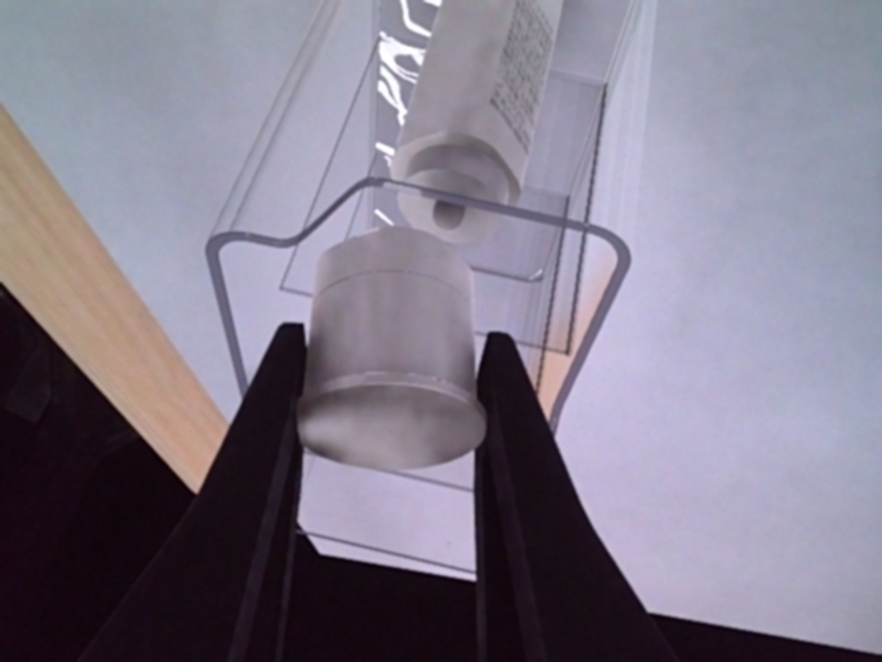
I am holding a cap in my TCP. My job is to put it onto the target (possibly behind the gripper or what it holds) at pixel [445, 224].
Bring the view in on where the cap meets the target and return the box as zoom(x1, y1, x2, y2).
zoom(160, 60, 560, 460)
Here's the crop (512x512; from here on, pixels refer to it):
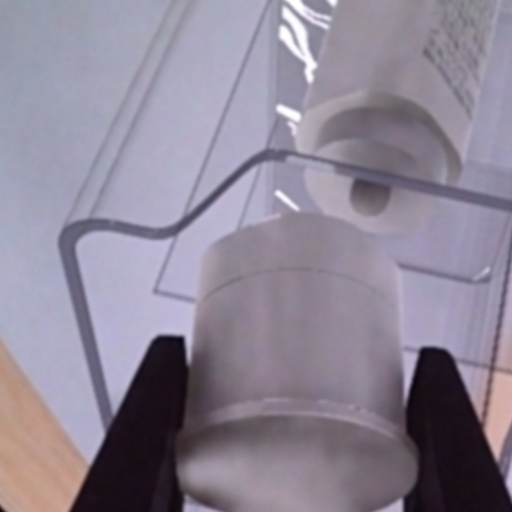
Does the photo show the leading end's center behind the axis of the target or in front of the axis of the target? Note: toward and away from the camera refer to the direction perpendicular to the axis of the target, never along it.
in front
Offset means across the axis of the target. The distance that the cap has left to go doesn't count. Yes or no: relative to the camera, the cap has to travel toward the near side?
No
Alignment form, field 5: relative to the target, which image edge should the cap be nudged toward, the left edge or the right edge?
Right edge
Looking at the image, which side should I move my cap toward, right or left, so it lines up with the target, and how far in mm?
Right, 6 mm
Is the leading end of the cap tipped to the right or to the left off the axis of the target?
left
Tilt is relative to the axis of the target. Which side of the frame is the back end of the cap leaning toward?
Right
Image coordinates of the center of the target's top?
(365,209)
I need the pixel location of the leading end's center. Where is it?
(300,277)
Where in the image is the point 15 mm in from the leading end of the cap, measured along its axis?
(296,384)
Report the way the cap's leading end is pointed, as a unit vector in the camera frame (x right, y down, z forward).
[0.00, -0.84, 0.54]
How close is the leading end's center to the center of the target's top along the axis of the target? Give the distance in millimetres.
19 mm
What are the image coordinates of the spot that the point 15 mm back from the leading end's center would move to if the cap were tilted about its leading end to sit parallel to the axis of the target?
(268,381)
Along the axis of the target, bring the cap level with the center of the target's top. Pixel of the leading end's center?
(335,161)
